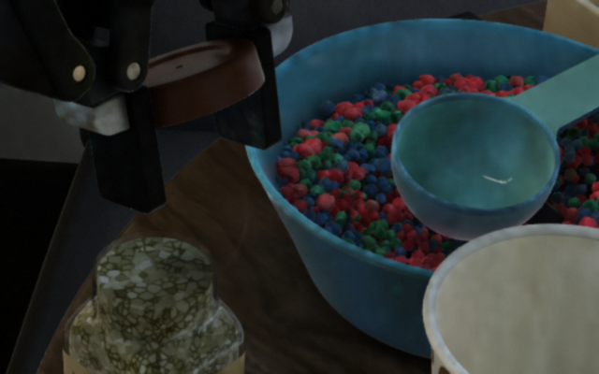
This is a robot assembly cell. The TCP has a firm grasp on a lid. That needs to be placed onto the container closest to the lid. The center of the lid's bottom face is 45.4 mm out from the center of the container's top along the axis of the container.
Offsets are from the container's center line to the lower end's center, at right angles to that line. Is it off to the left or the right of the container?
right
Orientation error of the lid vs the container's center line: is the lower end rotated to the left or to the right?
right
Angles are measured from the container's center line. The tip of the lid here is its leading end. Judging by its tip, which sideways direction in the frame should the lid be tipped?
Left
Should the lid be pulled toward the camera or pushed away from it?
pulled
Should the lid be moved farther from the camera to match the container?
No
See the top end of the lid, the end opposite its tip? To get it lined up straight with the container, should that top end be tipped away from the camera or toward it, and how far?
Toward the camera, 20 degrees.
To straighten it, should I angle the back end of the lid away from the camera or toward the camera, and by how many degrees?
Toward the camera, 20 degrees
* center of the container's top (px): (155, 269)
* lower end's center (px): (191, 101)
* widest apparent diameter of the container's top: 125 px
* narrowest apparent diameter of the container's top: 79 px
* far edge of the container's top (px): (155, 230)
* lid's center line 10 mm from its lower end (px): (180, 69)
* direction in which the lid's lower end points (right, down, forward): [0.28, 0.91, 0.29]
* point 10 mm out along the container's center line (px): (155, 241)
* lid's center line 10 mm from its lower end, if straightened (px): (191, 72)
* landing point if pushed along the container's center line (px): (189, 228)
